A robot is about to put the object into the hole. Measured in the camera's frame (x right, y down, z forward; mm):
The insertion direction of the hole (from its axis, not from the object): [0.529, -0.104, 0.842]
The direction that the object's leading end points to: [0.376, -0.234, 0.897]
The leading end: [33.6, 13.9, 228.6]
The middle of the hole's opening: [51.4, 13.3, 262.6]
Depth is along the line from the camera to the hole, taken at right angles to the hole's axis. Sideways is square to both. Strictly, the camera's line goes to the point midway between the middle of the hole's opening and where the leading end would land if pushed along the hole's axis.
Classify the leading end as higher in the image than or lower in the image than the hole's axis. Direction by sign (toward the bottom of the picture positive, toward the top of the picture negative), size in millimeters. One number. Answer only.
-2.1
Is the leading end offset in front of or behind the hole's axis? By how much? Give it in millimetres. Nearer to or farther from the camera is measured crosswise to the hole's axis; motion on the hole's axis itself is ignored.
4.1 mm in front
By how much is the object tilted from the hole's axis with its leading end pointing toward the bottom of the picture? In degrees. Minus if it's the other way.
-10
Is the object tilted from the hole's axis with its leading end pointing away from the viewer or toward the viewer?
Away
